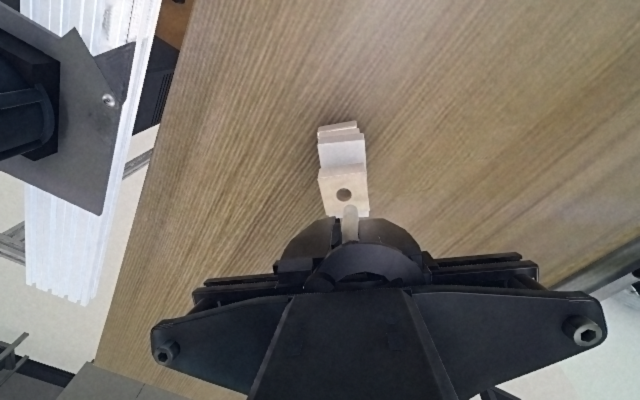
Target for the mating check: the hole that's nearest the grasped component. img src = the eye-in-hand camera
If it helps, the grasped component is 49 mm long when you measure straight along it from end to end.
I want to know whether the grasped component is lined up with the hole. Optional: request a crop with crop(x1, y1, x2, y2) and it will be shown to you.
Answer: crop(290, 170, 390, 270)
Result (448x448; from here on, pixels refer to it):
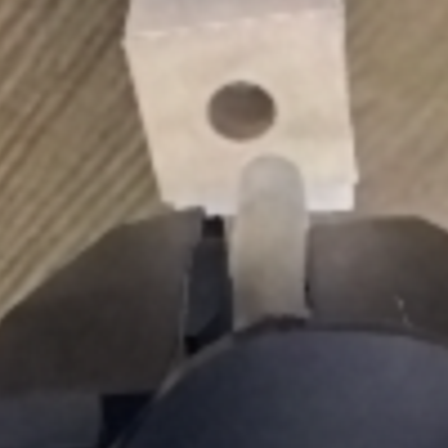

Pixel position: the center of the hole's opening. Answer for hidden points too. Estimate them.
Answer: (241, 112)

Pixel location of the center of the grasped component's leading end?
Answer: (270, 186)

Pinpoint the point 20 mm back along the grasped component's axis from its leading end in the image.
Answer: (272, 241)

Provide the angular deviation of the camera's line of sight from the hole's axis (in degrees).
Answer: 30

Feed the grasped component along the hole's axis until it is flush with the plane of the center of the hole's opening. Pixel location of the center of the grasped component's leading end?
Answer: (268, 114)

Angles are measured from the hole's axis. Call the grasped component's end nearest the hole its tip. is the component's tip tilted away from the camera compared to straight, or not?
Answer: yes

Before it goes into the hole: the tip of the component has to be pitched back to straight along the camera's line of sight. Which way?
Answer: Toward the lens
